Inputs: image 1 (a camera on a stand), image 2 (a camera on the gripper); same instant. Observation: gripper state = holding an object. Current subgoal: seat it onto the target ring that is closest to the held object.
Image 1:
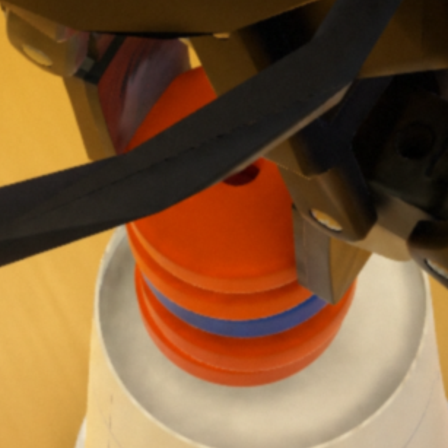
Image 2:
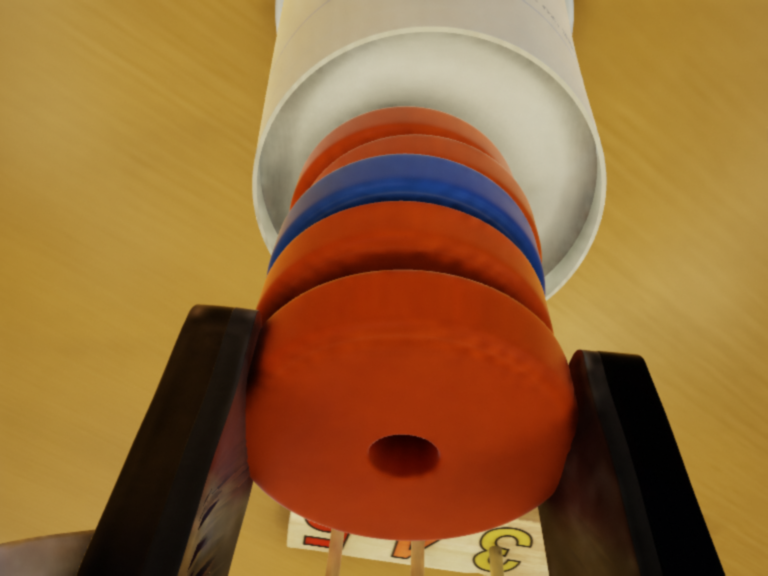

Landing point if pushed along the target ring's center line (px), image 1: (241, 194)
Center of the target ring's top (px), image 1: (237, 193)
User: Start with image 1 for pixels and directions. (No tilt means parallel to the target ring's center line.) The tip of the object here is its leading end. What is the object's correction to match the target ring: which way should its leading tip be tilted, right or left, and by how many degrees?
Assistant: Left, 2 degrees
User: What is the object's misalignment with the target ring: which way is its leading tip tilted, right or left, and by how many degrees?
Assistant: Right, 2 degrees
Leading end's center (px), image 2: (405, 386)
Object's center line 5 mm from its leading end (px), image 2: (404, 421)
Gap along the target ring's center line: 2.8 mm
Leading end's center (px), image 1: (241, 186)
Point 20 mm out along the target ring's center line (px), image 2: (395, 514)
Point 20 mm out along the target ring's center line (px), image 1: (233, 138)
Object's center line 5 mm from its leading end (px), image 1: (239, 174)
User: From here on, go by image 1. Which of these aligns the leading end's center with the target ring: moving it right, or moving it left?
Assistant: Left
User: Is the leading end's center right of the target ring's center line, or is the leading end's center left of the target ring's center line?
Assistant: Right
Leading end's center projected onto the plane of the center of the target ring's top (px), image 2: (405, 370)
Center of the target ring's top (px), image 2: (400, 371)
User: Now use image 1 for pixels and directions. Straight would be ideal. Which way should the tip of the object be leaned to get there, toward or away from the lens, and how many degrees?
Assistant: Toward the lens, 4°
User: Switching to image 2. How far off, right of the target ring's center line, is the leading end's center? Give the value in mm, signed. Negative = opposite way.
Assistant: 0.6
